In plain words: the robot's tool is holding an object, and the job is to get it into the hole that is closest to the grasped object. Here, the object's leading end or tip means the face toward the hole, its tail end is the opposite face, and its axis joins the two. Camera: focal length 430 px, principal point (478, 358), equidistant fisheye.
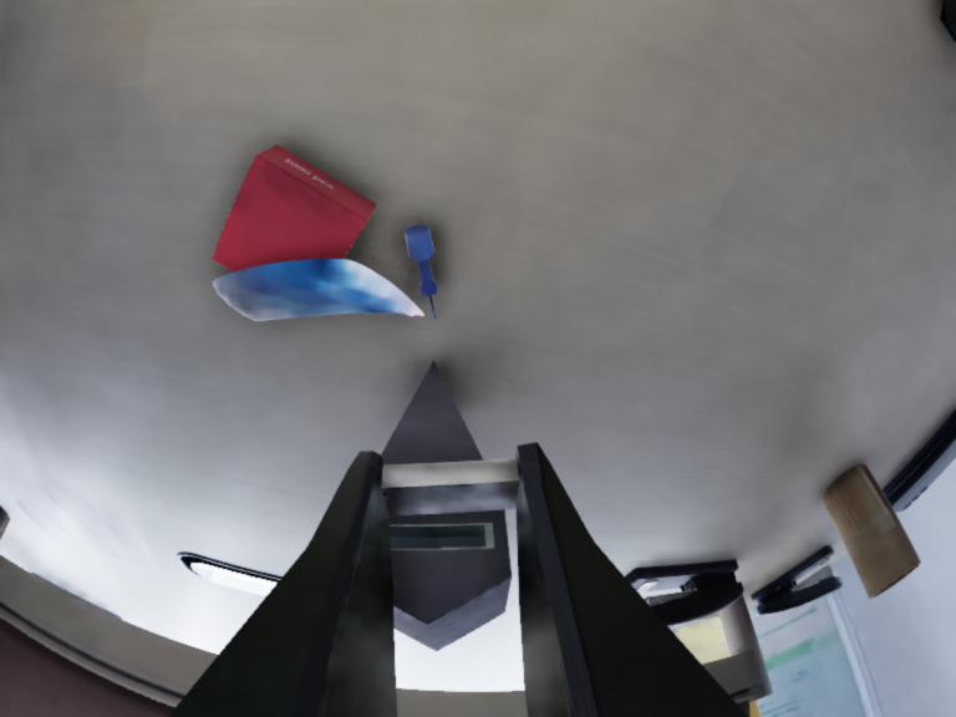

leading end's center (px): (455, 501)
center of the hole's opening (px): (427, 537)
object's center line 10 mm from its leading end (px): (453, 476)
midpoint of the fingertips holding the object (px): (454, 491)
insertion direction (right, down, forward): [-0.01, 0.79, 0.61]
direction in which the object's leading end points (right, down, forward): [-0.01, 0.79, 0.62]
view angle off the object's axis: 32.7°
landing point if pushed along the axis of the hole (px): (457, 544)
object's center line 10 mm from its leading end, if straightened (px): (453, 476)

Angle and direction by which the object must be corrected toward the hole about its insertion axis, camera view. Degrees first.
1.9° clockwise

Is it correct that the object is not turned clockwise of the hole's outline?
Yes

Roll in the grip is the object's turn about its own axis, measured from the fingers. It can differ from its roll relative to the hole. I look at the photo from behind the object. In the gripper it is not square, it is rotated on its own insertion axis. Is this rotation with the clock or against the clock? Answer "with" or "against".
against

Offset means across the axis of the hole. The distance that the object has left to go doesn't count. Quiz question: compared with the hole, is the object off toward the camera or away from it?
Toward it

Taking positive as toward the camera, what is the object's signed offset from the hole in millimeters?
+3.2 mm
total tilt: 0.4°
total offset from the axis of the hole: 8.4 mm
